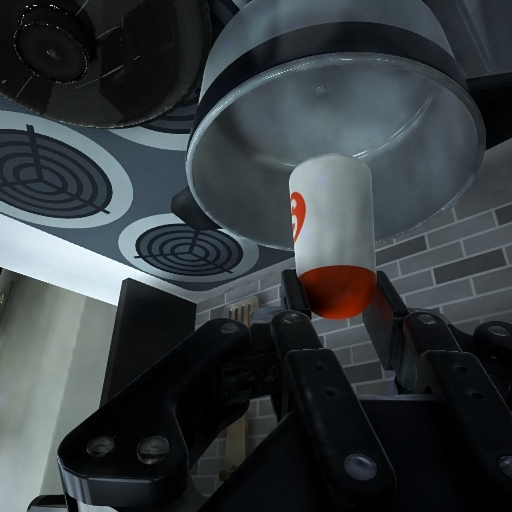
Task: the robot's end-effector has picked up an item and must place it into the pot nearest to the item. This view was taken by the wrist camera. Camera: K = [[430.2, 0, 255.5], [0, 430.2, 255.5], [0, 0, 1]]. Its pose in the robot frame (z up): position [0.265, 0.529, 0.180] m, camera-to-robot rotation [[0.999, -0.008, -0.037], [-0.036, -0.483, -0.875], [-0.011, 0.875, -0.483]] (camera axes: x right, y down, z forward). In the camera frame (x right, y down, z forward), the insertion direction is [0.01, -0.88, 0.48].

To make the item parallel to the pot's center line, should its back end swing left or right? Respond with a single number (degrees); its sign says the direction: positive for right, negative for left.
1

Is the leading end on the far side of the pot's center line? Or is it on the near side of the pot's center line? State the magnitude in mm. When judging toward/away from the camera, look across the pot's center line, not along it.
near side, 9 mm

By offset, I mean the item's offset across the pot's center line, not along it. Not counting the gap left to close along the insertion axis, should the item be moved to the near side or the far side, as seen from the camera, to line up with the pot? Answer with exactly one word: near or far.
far

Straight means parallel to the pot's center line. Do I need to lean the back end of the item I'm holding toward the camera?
Yes.

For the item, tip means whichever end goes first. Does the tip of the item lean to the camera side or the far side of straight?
It leans to the camera side, by 5°.

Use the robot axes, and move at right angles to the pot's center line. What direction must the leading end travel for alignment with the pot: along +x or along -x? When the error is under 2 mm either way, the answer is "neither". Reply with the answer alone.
neither

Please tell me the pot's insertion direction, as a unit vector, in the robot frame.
[0.00, 0.00, -1.00]

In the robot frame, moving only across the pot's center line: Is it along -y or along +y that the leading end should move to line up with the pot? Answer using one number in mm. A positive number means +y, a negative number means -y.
-9

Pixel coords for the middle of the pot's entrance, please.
(329, 183)

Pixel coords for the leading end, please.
(329, 175)

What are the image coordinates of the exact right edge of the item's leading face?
(369, 171)

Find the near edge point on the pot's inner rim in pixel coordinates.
(318, 67)

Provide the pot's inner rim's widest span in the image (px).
289 px

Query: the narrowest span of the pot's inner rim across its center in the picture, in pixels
183 px

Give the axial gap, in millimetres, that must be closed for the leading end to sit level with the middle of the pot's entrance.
2 mm

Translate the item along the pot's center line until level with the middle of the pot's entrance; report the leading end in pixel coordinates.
(328, 170)
